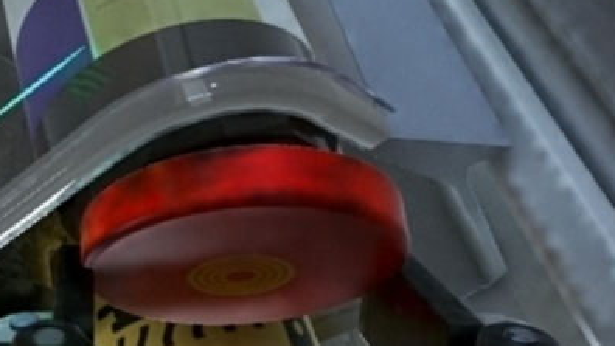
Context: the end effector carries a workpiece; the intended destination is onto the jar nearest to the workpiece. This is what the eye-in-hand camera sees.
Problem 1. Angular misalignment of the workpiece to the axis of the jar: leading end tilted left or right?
right
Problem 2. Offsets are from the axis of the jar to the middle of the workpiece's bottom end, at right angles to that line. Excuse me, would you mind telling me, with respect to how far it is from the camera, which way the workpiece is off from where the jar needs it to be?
Too near the camera
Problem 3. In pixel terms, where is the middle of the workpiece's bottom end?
(235, 226)
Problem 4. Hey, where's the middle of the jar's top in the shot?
(207, 215)
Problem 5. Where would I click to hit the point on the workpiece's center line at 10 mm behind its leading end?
(239, 271)
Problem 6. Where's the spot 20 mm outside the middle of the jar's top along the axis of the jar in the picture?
(235, 297)
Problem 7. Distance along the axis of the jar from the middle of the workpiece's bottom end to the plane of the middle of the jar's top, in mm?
8 mm
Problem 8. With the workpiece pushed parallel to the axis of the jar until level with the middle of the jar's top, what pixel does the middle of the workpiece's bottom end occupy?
(224, 195)
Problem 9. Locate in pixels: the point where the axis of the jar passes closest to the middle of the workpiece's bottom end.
(217, 245)
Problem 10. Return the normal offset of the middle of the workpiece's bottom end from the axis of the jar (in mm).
8 mm
